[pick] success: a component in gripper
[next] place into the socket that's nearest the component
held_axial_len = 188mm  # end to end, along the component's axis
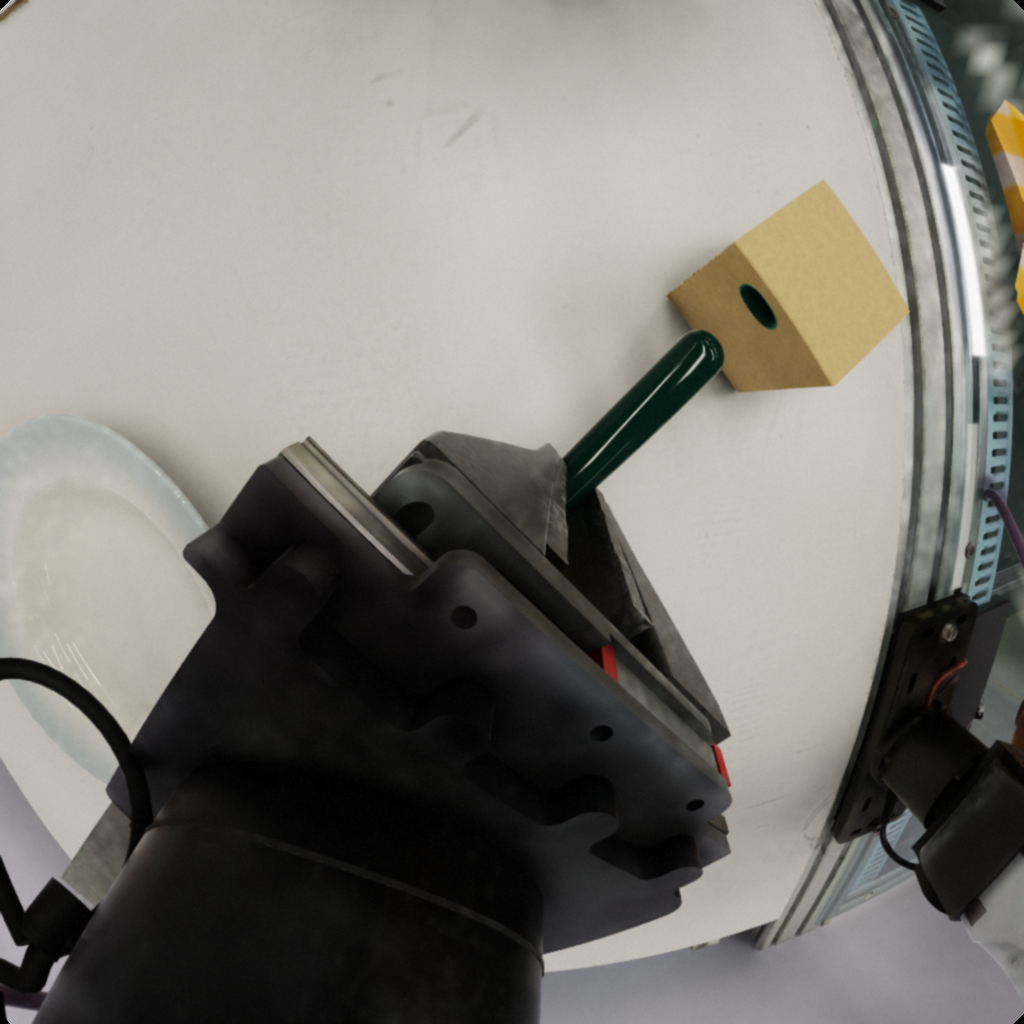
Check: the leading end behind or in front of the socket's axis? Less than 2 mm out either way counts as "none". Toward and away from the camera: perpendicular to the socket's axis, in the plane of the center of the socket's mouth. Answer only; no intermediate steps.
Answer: in front
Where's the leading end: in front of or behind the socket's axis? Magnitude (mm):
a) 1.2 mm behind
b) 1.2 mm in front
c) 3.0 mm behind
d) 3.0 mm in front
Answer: d
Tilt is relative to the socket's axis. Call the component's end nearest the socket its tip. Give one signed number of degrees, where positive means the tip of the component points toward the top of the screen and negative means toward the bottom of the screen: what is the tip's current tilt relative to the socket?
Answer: 5
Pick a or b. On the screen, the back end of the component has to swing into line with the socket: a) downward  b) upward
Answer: b
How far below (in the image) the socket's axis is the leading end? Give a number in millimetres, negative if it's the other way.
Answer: -0.3
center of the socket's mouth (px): (758, 306)
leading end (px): (715, 339)
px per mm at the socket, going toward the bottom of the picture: 3.4
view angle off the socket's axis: 60°
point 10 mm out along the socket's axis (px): (736, 324)
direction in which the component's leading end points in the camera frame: [0.71, -0.69, -0.15]
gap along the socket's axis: 20.0 mm
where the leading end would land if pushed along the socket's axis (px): (761, 302)
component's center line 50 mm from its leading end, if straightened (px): (580, 448)
